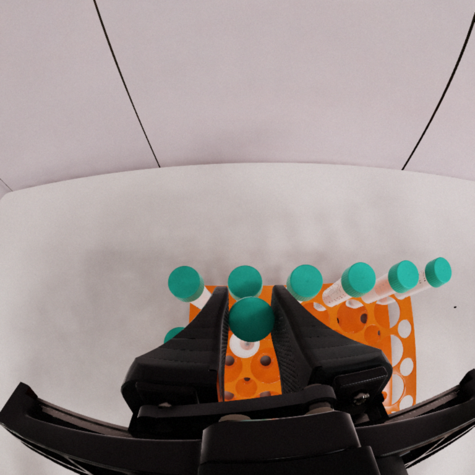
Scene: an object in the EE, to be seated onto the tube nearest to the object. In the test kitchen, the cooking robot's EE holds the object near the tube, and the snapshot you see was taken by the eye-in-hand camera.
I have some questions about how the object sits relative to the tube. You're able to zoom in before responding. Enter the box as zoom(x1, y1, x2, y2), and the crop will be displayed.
zoom(190, 260, 320, 390)
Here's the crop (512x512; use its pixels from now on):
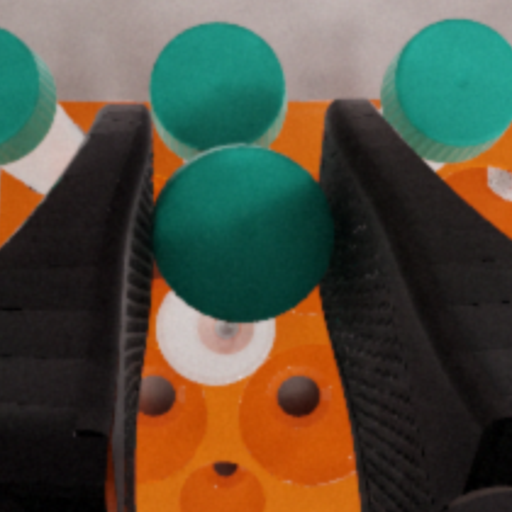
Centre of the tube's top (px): [215, 327]
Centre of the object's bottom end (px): [239, 231]
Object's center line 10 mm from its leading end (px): [243, 234]
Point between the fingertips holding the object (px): [235, 156]
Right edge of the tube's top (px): [275, 326]
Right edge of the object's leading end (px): [327, 229]
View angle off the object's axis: 3°
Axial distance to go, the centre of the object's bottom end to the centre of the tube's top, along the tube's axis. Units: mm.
Can't tell exactly when looking along the axis: probably 10 to 25 mm. A look from the side would help.
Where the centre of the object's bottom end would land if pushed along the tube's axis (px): [239, 244]
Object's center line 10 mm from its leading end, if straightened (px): [239, 223]
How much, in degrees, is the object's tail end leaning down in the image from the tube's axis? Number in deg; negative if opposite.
7
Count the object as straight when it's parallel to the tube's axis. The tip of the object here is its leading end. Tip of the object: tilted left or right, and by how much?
Left by 3°
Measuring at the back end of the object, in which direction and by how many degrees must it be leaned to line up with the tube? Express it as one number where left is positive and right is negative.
+3°
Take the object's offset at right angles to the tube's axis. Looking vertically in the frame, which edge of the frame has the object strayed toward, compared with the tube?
The top edge
